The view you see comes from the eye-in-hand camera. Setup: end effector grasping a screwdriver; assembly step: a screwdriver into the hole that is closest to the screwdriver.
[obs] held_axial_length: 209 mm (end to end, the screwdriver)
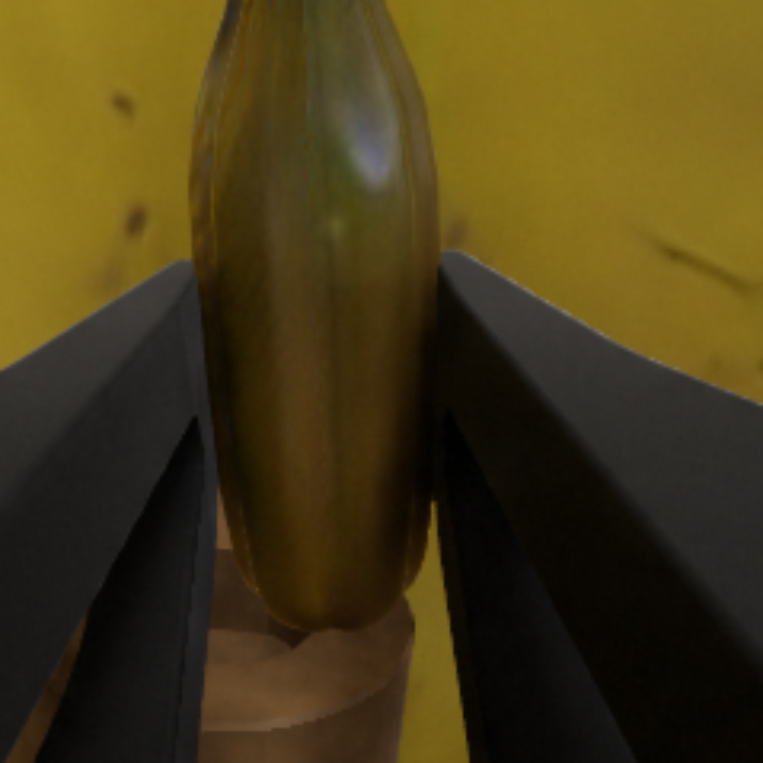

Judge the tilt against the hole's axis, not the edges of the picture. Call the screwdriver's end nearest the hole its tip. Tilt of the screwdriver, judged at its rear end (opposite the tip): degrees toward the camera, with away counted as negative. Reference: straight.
10.3°
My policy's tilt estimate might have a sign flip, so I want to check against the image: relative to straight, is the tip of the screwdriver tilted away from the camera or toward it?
The tip is tilted away from the camera.
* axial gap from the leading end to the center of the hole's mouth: 2.3 mm
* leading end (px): (334, 596)
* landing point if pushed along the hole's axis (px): (331, 617)
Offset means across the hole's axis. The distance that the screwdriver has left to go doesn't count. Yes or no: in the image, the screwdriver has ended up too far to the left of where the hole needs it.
No
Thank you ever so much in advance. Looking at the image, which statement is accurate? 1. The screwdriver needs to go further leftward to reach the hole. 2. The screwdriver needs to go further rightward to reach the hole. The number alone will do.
1
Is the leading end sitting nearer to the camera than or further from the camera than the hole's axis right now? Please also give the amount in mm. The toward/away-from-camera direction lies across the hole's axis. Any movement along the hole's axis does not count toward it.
1.9 mm nearer
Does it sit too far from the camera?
No.
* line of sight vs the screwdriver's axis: 50.1°
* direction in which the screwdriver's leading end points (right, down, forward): [0.07, 0.90, 0.44]
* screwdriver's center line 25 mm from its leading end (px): (318, 368)
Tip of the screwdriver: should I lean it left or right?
Left.
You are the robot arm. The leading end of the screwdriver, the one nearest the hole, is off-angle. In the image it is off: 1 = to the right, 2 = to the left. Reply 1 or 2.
1
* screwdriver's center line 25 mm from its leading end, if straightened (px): (361, 350)
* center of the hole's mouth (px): (212, 596)
